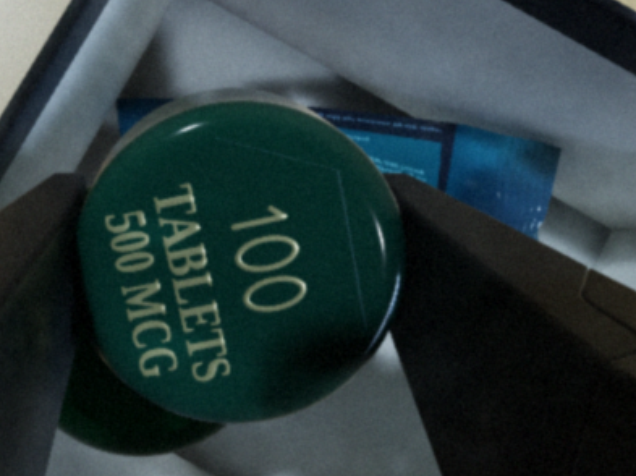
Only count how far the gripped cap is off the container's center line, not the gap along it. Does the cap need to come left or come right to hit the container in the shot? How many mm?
Left, 11.3 mm

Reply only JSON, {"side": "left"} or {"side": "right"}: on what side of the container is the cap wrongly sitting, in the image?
{"side": "right"}

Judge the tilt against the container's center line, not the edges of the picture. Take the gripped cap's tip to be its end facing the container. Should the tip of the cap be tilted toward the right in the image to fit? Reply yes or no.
no

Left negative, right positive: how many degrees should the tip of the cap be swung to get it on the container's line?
-2°

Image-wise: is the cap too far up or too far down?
Too far up

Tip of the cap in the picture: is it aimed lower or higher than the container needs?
higher

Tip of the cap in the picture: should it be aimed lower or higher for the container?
lower
